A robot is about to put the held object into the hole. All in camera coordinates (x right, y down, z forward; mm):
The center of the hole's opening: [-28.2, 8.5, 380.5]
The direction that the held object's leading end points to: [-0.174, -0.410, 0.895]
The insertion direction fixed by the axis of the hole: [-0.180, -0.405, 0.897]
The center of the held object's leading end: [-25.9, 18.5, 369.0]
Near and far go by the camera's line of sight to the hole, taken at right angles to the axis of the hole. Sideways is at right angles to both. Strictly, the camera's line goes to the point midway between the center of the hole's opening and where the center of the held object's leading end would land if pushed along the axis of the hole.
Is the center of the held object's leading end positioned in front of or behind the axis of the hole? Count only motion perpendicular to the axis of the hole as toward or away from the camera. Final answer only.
Behind
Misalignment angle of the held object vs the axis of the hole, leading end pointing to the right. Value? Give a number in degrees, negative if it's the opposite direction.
0
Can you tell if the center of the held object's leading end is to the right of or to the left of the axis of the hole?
Left
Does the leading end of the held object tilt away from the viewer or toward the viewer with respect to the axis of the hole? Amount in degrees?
0°
